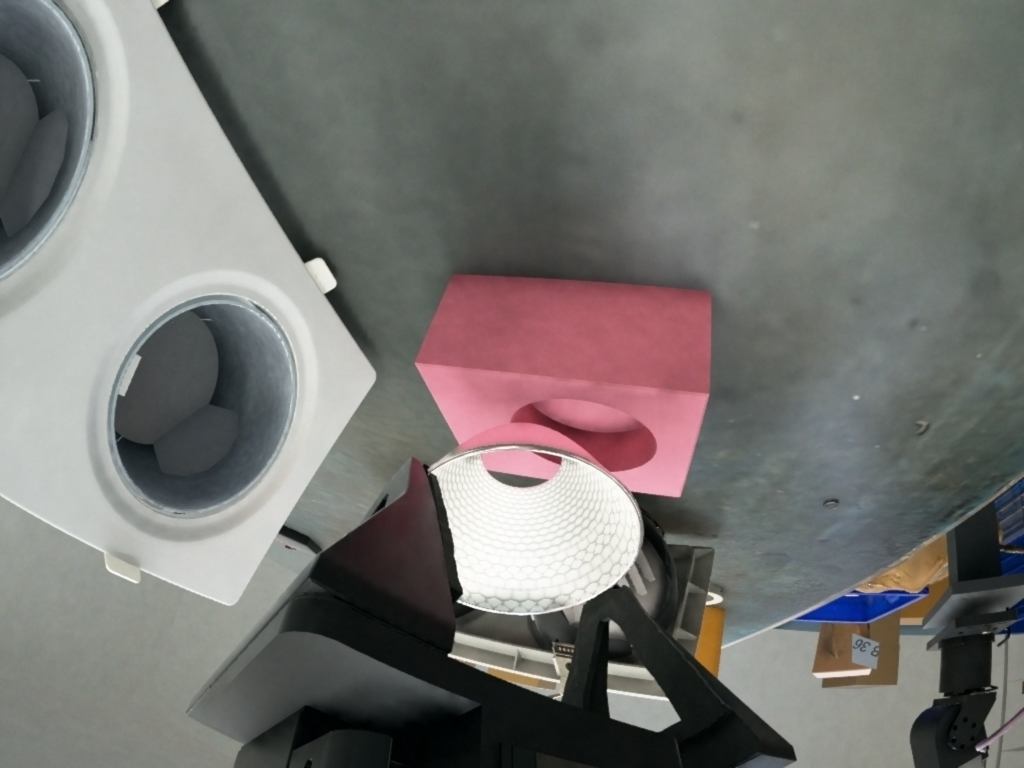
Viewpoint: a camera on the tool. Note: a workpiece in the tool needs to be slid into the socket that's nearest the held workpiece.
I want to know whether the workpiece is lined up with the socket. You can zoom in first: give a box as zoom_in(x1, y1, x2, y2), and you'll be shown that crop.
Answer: zoom_in(230, 190, 720, 680)
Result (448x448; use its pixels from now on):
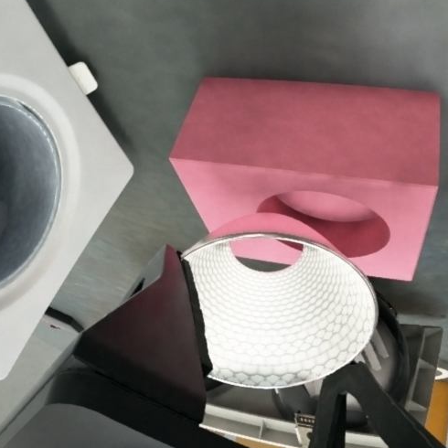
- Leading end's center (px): (266, 244)
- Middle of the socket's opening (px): (322, 228)
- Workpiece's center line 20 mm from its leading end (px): (265, 280)
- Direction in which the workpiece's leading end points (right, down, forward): [0.04, -0.51, 0.86]
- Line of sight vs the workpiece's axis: 38.6 degrees
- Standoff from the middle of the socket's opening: 12.4 mm
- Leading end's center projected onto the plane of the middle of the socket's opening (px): (274, 217)
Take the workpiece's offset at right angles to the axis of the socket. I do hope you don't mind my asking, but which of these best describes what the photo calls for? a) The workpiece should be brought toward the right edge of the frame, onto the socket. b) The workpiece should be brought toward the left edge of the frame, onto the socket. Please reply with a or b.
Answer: a
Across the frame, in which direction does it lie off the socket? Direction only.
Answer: left
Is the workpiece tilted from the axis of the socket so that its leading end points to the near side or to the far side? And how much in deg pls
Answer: Far side, 28.2 degrees
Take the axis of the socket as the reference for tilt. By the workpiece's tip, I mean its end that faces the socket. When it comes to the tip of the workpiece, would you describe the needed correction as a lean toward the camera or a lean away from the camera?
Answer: Toward
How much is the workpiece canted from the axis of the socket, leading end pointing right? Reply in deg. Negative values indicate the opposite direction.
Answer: -9.2
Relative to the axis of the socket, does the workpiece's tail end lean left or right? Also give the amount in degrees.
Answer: Right, 9.2 degrees
